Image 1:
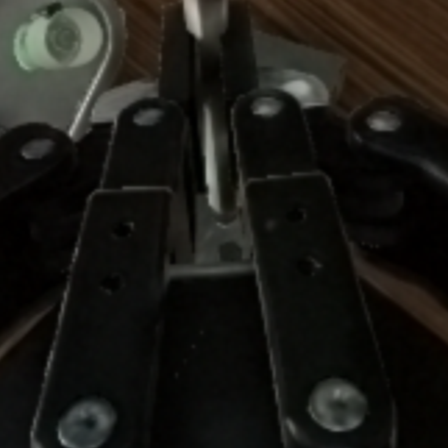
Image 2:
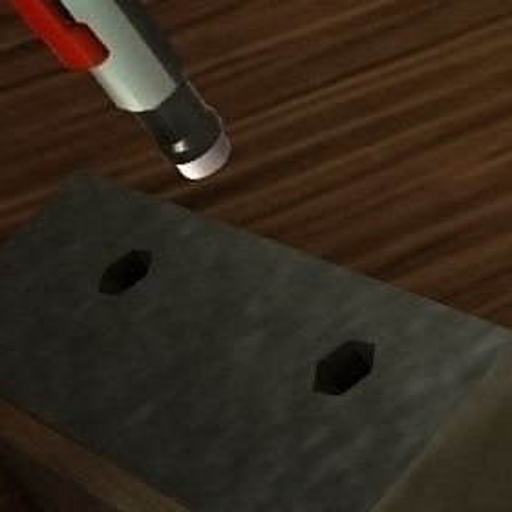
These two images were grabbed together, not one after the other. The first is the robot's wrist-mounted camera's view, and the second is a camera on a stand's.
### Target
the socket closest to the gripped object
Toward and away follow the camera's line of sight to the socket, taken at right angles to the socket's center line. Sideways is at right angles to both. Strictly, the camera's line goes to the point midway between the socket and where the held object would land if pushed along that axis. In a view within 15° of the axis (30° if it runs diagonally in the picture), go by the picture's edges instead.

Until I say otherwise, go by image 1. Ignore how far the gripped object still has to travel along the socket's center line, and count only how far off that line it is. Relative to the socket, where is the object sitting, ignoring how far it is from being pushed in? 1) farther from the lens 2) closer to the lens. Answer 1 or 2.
2
